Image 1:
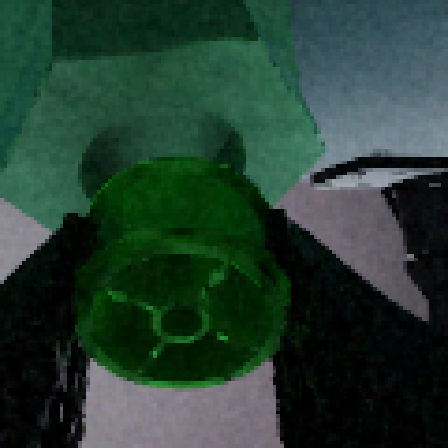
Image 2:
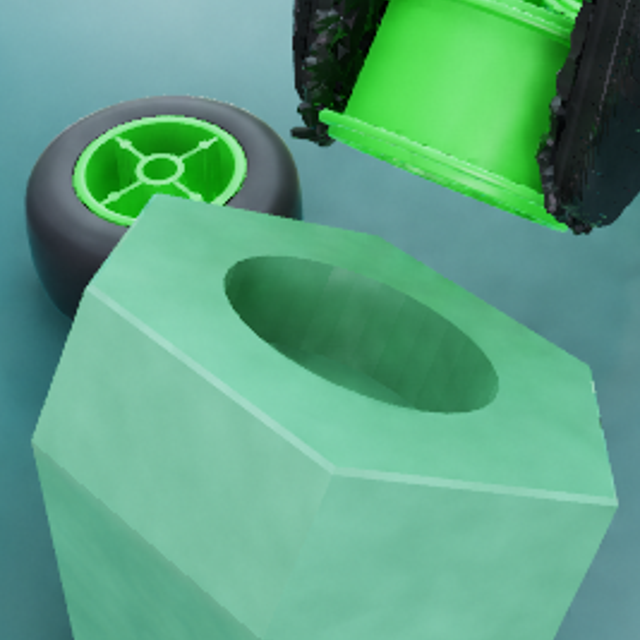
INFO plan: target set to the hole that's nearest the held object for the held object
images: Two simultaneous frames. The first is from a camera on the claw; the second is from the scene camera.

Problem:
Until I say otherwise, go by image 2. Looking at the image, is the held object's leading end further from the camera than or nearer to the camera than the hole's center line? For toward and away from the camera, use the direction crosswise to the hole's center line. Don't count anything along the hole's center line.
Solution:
further
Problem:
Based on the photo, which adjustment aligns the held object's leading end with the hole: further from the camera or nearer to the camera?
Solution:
nearer
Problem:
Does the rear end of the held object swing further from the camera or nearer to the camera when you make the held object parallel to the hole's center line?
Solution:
nearer
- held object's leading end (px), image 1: (179, 232)
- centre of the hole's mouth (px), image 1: (164, 171)
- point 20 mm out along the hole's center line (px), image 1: (178, 248)
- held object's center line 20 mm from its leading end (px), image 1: (180, 314)
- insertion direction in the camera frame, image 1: [-0.14, -0.71, 0.69]
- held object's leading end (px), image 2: (444, 183)
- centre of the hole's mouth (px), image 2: (361, 328)
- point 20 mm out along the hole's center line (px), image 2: (421, 183)
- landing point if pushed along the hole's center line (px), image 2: (384, 324)
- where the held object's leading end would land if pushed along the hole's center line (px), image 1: (164, 154)
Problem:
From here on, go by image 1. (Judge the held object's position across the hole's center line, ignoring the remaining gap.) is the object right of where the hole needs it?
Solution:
yes
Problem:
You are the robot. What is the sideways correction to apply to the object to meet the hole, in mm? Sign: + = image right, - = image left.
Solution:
-1 mm
